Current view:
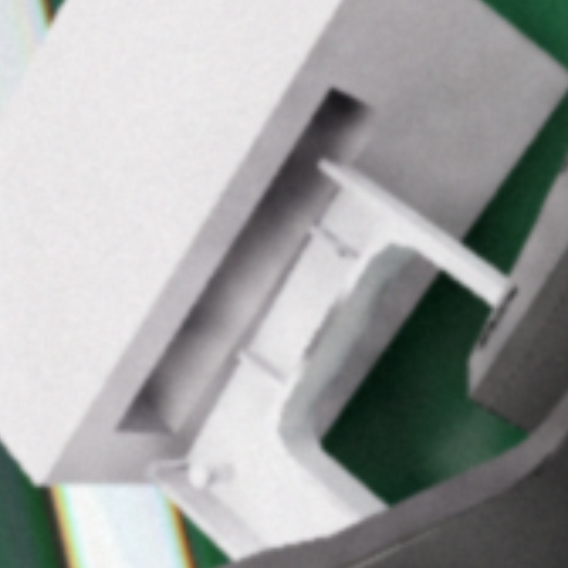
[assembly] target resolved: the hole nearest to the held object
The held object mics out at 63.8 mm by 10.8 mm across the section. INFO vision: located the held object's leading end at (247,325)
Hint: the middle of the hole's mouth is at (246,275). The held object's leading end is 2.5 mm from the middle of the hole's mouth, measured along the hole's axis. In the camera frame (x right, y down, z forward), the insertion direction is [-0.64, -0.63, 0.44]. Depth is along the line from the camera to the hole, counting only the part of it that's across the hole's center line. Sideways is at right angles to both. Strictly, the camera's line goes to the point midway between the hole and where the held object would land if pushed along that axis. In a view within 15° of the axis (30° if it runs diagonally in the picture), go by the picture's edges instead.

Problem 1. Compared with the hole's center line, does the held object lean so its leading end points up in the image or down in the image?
down
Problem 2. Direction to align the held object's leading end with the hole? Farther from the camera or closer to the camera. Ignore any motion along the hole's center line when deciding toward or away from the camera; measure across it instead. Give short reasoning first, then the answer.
Leading end at (247,325), hole at (246,275)
Gap along the axis ≈ 2.5 mm
Pushed straight in, it lands at (239,317)
Its miss has a component of 24.2 px farther from the camera
Scale that way ≈ 3.42 px/mm
Offset = 24.2 / 3.42 = 7.1 mm
Answer: closer
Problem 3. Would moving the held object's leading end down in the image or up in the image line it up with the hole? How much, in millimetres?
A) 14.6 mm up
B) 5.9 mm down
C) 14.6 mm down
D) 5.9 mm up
D
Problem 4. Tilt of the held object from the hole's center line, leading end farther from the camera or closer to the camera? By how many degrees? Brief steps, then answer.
If it were straight, the held object would be seen about 56° from end-on
It's seen about 60° from end-on
Its tail end leans 60 - 56 = 4° farther from the camera, so its leading end points closer to the camera
Answer: closer, 4 degrees
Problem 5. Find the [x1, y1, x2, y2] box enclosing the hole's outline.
[113, 85, 385, 434]
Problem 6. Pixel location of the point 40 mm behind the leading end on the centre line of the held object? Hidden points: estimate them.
(417,466)
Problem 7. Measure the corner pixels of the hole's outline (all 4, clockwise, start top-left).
(331,85), (385,114), (175,434), (113,431)
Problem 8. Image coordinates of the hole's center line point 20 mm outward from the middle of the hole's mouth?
(320,348)
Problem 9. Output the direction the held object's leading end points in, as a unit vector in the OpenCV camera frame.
[-0.72, -0.59, 0.37]
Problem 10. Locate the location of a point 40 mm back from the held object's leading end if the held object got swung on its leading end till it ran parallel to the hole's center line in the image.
(397,478)
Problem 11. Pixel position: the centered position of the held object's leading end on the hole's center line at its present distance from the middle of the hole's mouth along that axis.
(255,284)
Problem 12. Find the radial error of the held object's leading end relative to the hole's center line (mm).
9.2 mm
